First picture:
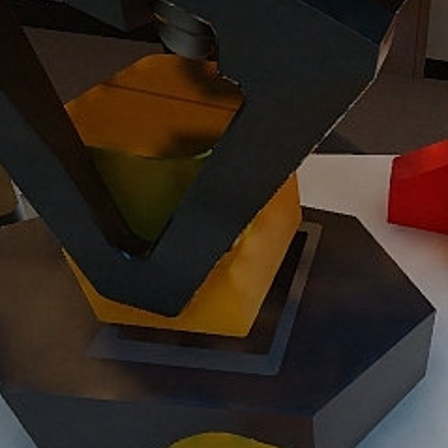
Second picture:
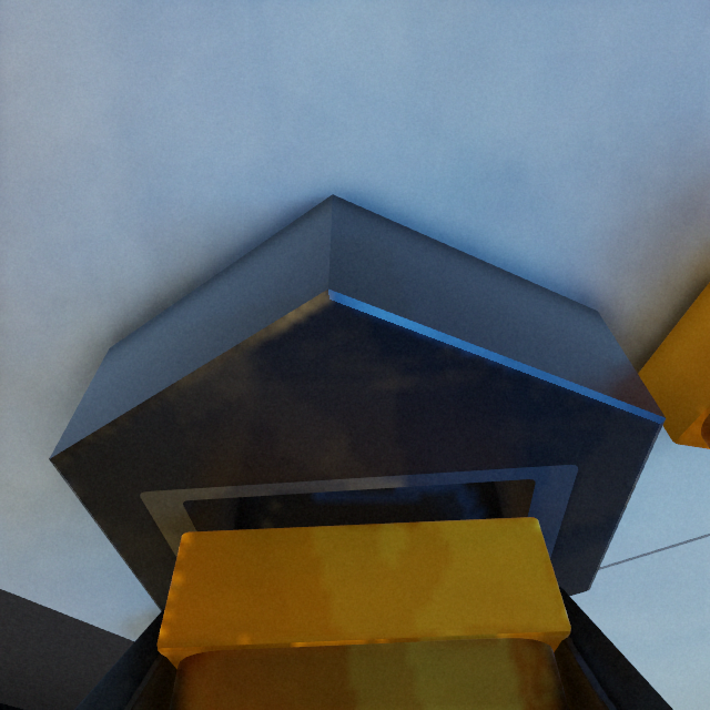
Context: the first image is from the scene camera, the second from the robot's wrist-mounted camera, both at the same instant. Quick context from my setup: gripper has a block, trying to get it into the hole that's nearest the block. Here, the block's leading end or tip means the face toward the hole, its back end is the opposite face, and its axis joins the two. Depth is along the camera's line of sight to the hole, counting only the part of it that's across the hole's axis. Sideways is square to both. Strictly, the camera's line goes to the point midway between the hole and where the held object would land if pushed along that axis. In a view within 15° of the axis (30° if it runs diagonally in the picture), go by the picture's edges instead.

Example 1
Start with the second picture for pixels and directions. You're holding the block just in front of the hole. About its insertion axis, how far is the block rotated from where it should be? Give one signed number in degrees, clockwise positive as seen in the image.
+2.6°
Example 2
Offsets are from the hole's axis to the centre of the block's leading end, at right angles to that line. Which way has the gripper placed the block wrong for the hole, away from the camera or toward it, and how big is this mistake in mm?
Away from the camera, 2 mm.
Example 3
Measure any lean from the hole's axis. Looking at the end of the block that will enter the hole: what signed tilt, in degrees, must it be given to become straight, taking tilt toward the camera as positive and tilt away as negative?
-3.1°
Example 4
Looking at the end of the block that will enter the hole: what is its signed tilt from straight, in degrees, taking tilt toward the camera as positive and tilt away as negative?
3.1°
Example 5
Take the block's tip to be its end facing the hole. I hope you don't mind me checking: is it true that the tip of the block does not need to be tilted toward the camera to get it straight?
Yes
